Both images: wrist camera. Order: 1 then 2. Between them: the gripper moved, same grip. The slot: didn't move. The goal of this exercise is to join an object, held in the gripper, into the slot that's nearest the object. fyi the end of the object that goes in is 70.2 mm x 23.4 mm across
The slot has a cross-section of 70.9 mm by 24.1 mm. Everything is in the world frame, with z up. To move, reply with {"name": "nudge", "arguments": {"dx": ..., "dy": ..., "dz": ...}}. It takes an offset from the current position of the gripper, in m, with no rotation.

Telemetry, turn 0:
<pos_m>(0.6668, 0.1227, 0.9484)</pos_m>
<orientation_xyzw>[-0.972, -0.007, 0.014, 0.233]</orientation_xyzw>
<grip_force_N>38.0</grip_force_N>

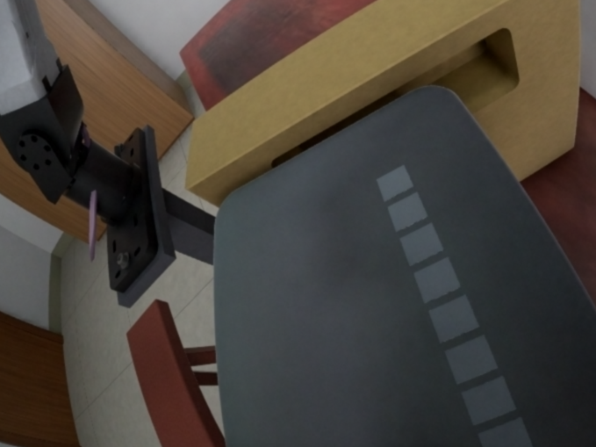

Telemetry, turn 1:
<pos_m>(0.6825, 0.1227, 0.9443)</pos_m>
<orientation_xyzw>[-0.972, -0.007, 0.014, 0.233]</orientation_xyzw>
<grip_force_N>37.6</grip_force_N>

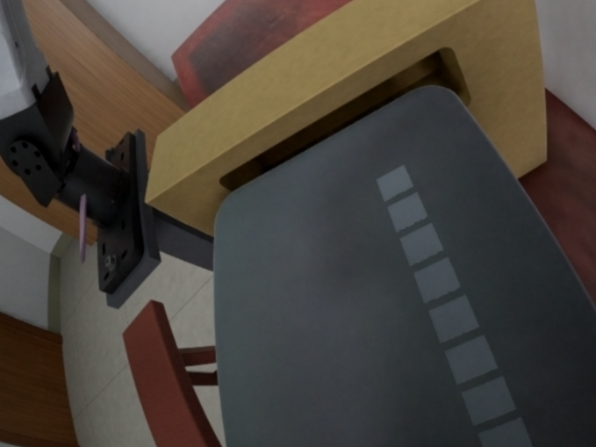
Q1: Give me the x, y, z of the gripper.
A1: (0.6825, 0.1227, 0.9443)
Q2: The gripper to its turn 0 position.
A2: {"name": "nudge", "arguments": {"dx": -0.0157, "dy": 0.0000, "dz": 0.0041}}
